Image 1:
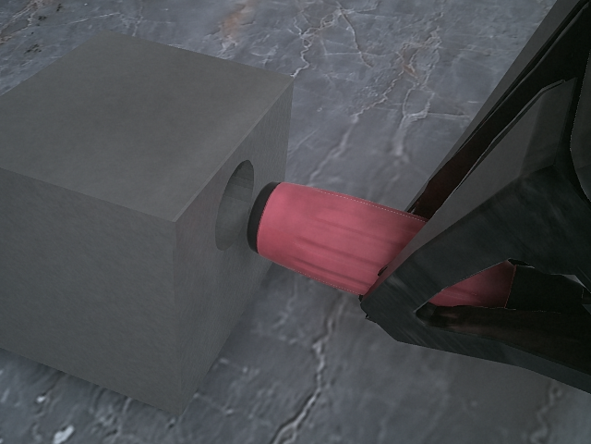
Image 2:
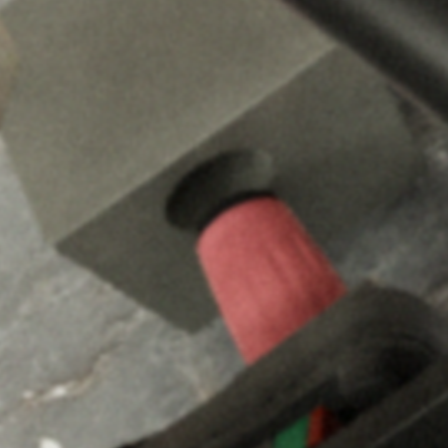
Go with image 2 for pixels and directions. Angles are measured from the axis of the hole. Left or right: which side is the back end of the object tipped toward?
Left
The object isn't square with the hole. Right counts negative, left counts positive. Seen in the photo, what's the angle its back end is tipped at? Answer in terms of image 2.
2°
